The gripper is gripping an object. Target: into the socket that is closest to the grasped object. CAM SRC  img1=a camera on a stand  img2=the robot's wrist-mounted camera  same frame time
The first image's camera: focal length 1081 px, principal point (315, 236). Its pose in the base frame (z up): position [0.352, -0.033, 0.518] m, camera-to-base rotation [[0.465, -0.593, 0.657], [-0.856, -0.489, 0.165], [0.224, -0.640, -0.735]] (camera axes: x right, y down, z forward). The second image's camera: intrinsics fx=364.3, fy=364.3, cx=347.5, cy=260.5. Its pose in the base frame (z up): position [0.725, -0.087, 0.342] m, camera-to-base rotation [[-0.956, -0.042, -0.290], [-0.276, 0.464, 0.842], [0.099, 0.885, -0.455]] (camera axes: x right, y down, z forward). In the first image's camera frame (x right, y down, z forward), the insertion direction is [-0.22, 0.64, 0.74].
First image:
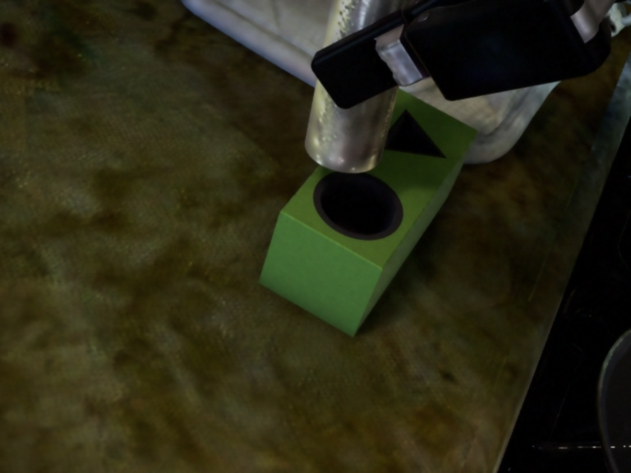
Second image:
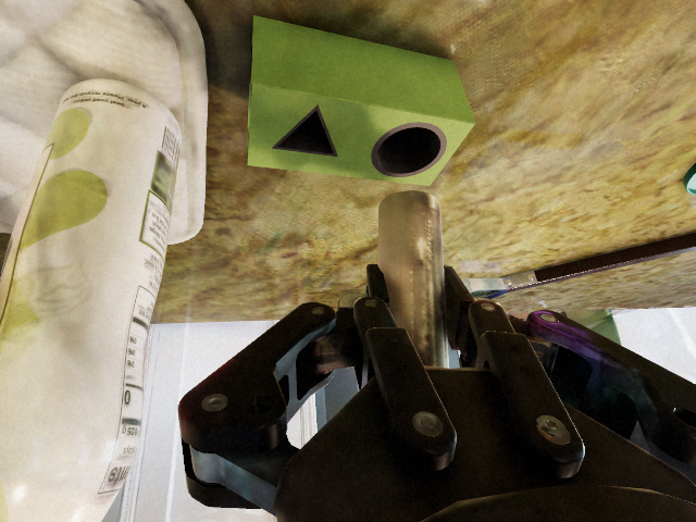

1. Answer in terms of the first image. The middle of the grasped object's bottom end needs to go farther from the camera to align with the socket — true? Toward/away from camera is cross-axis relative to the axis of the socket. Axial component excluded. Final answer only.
No

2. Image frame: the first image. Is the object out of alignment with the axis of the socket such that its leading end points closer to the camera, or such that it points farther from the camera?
Closer

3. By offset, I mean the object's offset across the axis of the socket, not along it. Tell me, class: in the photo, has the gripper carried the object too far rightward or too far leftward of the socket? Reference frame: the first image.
It has carried it too far leftward.

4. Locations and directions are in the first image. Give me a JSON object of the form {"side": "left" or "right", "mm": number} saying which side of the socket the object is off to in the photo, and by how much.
{"side": "left", "mm": 12.7}
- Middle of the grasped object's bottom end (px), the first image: (343, 150)
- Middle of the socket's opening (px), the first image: (358, 204)
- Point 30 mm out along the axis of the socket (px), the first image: (378, 151)
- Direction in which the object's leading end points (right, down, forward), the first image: [-0.16, 0.76, 0.63]
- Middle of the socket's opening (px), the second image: (408, 152)
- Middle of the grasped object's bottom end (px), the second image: (409, 206)
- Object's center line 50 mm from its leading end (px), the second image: (411, 305)
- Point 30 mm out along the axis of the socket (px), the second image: (420, 202)
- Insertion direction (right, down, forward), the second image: [-0.10, -0.88, 0.46]
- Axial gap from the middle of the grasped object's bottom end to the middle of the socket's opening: 23.0 mm
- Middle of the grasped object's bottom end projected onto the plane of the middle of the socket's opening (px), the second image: (401, 170)
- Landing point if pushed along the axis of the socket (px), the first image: (329, 191)

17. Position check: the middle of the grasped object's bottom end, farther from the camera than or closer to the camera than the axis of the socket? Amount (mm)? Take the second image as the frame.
Farther, 11.6 mm
